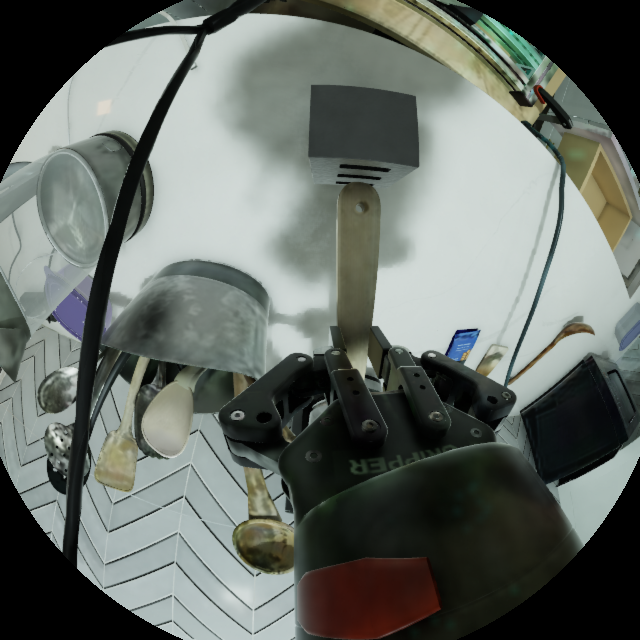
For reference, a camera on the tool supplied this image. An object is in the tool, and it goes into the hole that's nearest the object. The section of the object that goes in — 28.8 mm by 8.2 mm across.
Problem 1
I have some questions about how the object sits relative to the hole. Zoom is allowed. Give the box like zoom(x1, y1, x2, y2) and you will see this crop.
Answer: zoom(250, 140, 440, 330)
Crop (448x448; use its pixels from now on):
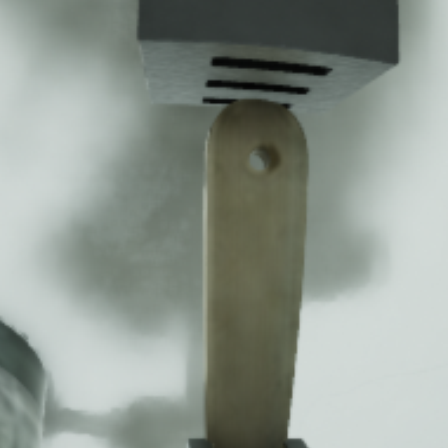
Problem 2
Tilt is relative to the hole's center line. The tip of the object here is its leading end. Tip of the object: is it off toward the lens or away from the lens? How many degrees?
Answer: Away from the lens, 4.2°
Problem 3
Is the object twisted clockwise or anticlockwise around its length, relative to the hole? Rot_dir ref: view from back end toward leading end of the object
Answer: clockwise
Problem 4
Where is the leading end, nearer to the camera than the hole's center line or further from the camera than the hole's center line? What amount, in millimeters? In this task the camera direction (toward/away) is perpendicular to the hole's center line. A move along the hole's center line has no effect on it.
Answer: Unclear from this view: probably between 5.0 mm nearer and 7.0 mm further. I'd look again from closer, or from another side.
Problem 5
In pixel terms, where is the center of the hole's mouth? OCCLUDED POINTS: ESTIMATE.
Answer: [257, 86]
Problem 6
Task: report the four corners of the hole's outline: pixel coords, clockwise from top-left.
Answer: [206, 79], [312, 88], [305, 94], [204, 87]
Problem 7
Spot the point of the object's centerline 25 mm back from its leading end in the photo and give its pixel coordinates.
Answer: [256, 184]
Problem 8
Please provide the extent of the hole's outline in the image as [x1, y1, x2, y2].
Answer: [204, 79, 312, 94]
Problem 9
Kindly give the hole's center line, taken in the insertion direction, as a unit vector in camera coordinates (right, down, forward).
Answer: [0.02, -0.94, -0.35]
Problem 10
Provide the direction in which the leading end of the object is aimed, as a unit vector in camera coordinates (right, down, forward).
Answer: [0.02, -0.96, -0.28]
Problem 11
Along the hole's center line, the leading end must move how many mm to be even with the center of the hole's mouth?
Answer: 4.6 mm
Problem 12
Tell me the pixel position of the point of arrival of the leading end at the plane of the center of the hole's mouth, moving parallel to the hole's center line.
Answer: [257, 86]
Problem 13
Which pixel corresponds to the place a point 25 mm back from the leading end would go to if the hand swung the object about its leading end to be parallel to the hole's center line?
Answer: [254, 185]
